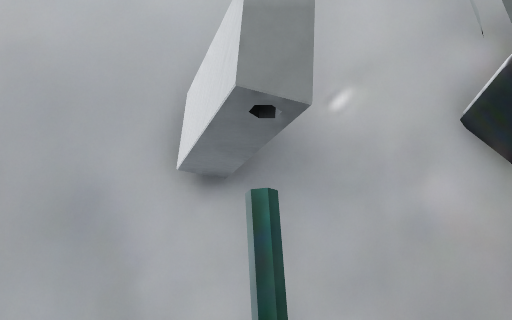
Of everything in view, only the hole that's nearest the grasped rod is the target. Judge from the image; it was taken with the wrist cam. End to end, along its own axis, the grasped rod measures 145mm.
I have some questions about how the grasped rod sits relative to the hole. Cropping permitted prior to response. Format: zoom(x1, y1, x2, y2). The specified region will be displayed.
zoom(90, 10, 400, 320)
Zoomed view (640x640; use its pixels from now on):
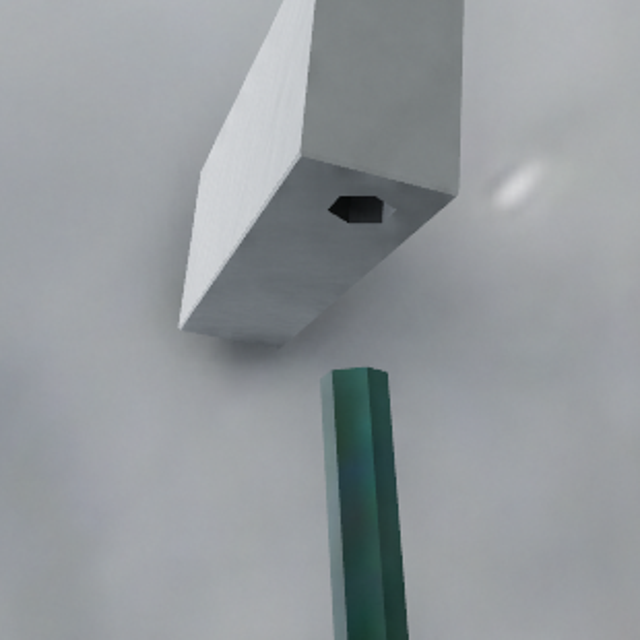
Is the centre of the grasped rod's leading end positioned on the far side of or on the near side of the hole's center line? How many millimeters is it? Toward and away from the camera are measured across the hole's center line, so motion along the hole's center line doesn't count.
0 mm
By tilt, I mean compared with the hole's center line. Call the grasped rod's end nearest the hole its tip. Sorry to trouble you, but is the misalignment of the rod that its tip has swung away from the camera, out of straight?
No
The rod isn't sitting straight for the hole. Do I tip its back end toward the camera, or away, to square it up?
Toward
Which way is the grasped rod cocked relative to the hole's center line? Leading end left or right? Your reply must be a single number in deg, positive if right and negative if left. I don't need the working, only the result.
-7
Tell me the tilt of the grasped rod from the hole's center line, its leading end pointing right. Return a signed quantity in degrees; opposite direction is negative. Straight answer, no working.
-7
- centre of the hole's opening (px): (361, 210)
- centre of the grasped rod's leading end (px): (353, 375)
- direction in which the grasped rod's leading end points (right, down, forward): [-0.06, -0.95, 0.31]
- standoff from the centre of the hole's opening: 21 mm
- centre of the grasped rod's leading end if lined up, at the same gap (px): (350, 374)
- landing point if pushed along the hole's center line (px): (364, 211)
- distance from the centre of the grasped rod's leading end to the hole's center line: 1 mm
